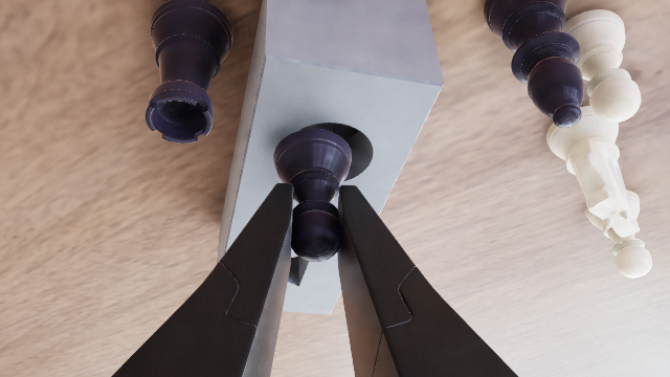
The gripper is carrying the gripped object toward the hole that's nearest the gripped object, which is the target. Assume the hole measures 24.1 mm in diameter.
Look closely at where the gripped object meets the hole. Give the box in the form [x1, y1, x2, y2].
[140, 30, 430, 320]
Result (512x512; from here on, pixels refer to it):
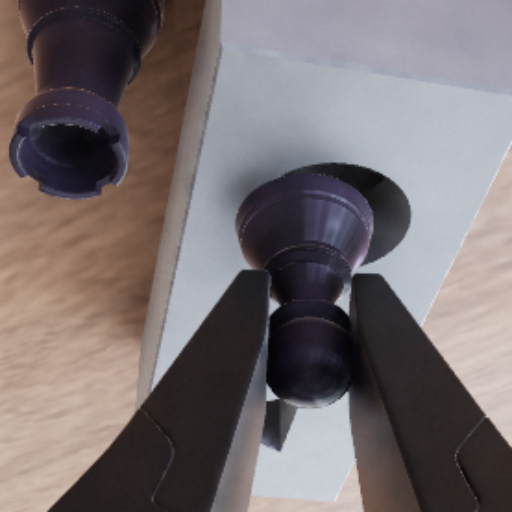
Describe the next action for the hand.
Swing the gripped object's tail end 4 degrees away from the viewer, pivoting on its leading end. Move the gripped object 3.9 mm to the right and 3.4 mm away from the viewer. Then slide it straight in.
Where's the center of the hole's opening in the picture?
[330, 220]
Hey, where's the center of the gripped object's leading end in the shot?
[304, 224]
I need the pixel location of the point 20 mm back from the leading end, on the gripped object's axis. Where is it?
[308, 329]
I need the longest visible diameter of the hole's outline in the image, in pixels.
162
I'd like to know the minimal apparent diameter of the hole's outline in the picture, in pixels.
108
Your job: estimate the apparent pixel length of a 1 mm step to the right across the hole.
6.7
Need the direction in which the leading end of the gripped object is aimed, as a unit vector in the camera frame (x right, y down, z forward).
[-0.05, -0.73, 0.68]
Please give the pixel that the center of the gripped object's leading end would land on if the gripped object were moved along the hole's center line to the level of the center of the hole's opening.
[303, 205]
